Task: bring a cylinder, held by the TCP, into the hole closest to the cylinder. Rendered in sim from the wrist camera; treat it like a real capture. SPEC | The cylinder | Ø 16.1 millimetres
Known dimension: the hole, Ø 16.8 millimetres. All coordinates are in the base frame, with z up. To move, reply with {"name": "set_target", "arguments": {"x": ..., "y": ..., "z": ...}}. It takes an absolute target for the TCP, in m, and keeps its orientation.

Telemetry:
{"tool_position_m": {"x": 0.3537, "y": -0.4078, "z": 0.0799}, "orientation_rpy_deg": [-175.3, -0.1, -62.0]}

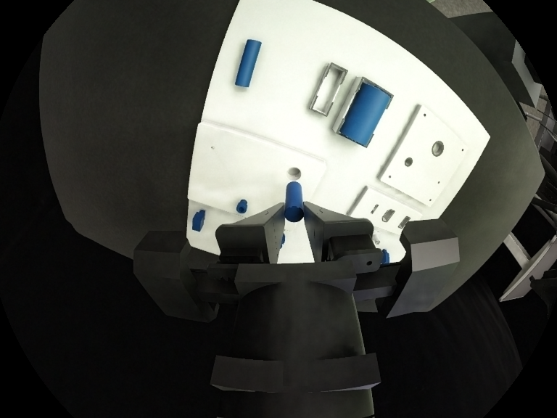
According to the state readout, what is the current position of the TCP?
{"x": 0.3537, "y": -0.4078, "z": 0.0799}
